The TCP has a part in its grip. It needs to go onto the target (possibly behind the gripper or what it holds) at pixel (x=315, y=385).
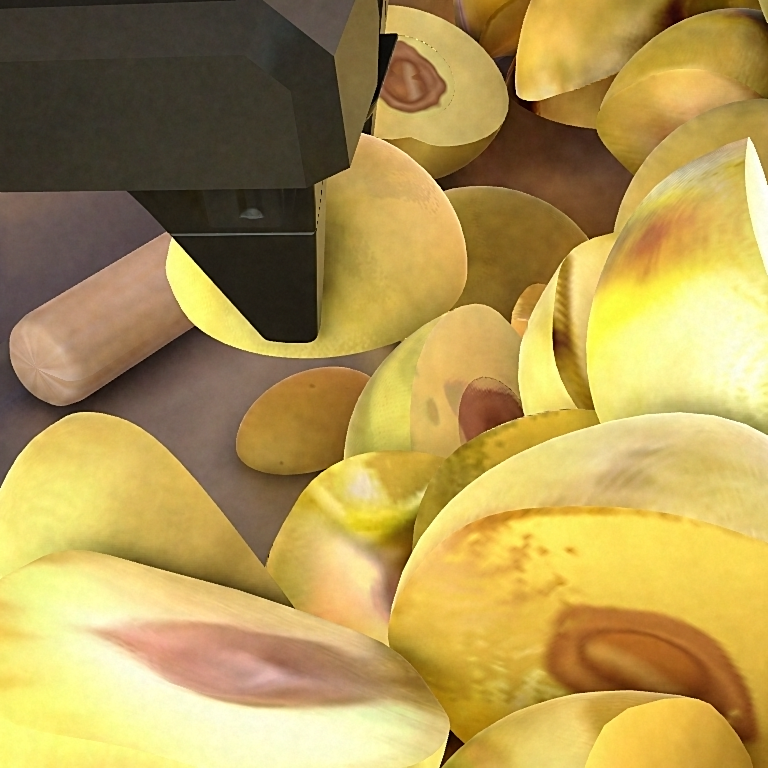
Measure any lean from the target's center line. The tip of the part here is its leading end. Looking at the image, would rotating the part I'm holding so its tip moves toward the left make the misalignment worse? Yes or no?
Yes
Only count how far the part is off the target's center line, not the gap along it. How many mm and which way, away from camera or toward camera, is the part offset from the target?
3.1 mm toward the camera.
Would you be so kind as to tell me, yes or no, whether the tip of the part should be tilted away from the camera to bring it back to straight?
No
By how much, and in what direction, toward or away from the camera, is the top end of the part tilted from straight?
4° toward the camera
